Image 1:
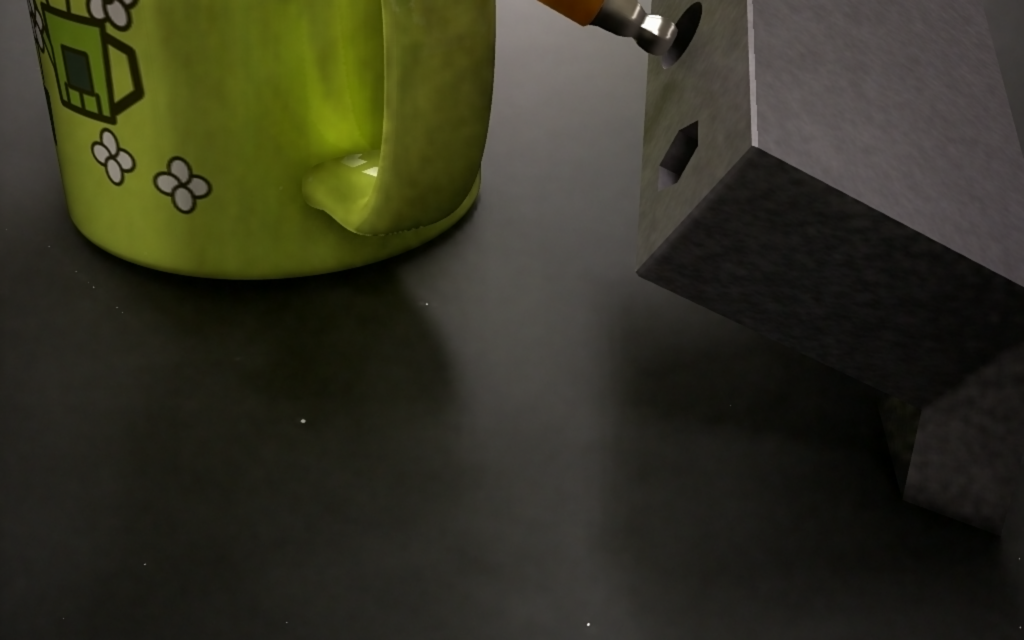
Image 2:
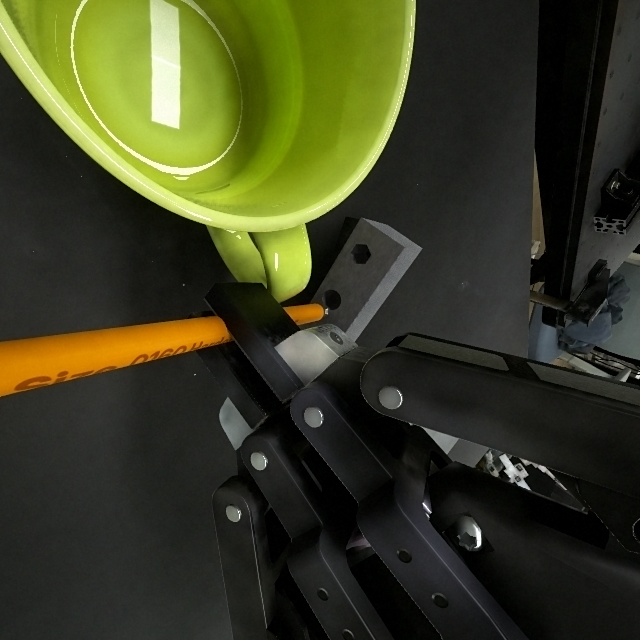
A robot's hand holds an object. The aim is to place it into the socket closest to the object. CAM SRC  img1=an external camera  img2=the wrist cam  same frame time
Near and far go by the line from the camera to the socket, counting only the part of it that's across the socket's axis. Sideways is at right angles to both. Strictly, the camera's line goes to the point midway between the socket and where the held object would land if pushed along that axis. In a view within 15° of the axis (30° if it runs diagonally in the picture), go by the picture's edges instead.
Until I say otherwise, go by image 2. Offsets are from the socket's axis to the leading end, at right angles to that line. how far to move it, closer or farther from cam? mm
closer, 4 mm
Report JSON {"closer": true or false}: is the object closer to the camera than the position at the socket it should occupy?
{"closer": false}
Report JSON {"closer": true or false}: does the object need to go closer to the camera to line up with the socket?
{"closer": true}
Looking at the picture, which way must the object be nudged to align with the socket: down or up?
Up
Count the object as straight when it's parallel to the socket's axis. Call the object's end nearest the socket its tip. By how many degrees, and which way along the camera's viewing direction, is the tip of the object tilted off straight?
3° away from the camera
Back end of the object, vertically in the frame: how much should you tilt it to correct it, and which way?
4°, down
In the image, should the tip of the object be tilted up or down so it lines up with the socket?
up
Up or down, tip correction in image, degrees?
Up 4°
